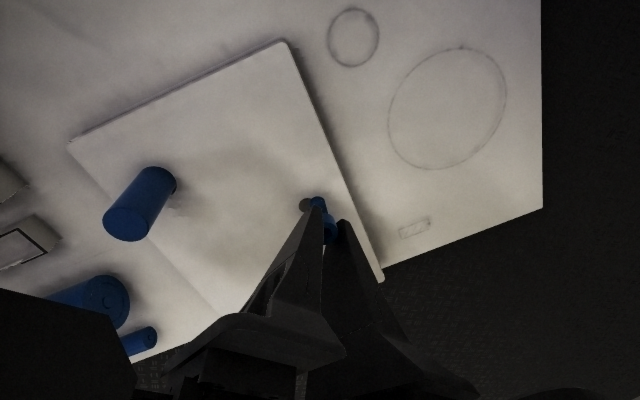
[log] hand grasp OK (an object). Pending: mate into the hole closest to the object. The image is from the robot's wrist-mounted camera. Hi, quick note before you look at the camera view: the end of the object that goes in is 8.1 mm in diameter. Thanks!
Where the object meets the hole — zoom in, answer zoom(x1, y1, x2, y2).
zoom(270, 130, 370, 230)
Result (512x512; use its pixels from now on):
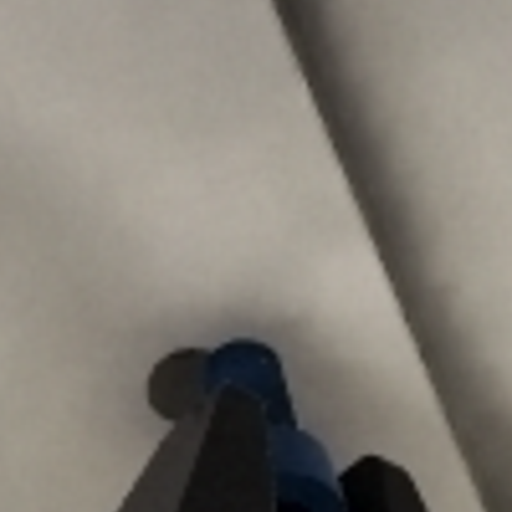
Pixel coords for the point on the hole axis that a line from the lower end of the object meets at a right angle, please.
[192, 394]
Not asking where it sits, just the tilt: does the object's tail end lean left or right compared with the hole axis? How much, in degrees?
Can't tell exactly from this view: somewhere between 17° left and 12° right. A closer look or another angle would help.
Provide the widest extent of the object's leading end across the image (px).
80 px
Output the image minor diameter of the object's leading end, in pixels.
68 px
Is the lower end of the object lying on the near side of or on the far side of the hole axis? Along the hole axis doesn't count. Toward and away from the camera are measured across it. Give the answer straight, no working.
Near side
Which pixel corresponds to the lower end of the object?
[241, 371]
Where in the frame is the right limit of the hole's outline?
[235, 379]
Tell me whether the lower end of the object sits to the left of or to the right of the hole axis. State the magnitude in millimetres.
Right, 5 mm
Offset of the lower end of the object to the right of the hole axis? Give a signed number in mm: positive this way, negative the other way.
5
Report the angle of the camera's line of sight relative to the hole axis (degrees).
32°
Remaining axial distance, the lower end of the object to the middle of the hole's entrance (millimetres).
1 mm
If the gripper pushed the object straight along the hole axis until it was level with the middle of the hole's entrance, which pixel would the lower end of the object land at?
[240, 364]
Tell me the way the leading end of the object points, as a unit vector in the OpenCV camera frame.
[-0.12, -0.49, 0.86]
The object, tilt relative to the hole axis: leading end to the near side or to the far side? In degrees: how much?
Hard to tell from this view: somewhere between 14° to the near side and 15° to the far side. A closer look or another angle would help.
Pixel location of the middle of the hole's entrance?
[191, 387]
